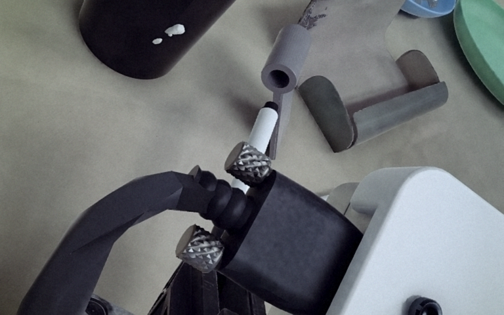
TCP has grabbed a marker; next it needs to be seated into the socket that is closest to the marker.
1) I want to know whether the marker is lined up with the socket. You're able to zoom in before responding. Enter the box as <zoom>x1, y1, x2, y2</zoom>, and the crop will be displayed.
<zoom>200, 30, 340, 170</zoom>
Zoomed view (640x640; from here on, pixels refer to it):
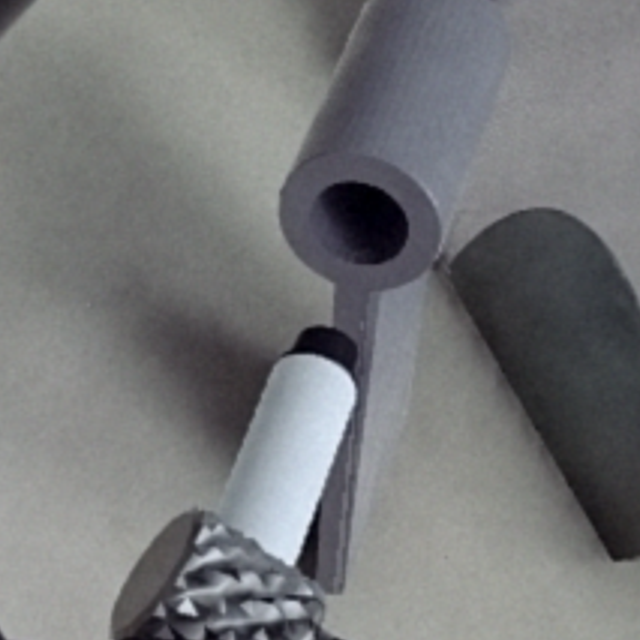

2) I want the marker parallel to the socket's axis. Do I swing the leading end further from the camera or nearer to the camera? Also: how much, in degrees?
further, 8°

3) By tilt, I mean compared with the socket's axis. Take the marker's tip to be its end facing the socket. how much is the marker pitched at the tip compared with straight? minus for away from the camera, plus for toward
+8°

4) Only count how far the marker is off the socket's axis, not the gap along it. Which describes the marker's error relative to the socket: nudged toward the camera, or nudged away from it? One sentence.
It's nudged toward the camera.

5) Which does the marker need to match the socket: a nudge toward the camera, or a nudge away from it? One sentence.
It needs a nudge away from the camera.

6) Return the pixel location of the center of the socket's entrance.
[359, 224]

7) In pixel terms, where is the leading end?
[328, 347]

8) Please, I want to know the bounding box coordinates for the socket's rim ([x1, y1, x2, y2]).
[309, 181, 408, 265]

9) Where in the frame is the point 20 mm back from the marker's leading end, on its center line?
[274, 487]

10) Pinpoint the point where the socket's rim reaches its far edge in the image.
[344, 260]

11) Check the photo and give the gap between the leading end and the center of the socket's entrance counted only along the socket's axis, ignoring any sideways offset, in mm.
30 mm

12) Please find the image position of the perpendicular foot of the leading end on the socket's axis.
[293, 384]

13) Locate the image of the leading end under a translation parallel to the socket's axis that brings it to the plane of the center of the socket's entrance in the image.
[392, 186]
